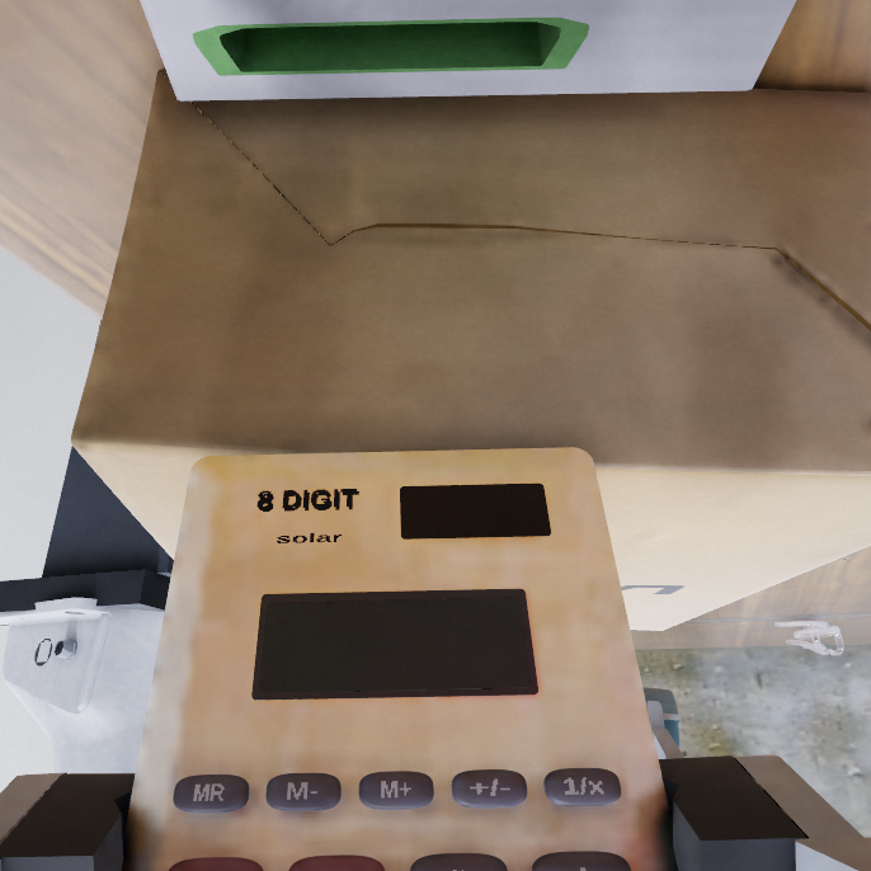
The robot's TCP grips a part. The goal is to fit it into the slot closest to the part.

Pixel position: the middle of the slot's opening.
x=389, y=47

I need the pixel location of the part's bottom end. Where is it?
x=391, y=457

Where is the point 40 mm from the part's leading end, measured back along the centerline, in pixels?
x=396, y=775

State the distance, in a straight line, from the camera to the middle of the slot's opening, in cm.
13.7 cm

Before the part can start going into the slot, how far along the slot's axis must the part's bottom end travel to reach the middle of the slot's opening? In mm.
70.9 mm

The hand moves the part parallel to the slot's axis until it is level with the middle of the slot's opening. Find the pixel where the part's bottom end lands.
x=398, y=95

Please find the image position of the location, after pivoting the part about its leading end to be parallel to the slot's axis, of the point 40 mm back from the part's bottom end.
x=384, y=780

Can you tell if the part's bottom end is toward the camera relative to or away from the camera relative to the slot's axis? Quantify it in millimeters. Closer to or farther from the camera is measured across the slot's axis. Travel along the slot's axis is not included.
Away, 10.0 mm

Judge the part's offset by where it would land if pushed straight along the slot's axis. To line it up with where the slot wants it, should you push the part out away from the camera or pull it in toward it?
Pull in

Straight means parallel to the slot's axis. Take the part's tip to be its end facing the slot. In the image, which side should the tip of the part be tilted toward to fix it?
Right

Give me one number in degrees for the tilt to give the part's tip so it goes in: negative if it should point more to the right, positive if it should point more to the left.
-2°

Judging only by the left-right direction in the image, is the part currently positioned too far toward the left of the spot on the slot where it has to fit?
No

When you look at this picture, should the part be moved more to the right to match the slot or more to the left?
left

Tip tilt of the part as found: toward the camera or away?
As found, the tip is tilted 12° away from the camera.

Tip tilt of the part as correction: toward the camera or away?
As correction, the tip should be tilted 12° toward the camera.

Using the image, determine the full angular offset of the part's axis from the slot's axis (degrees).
12°
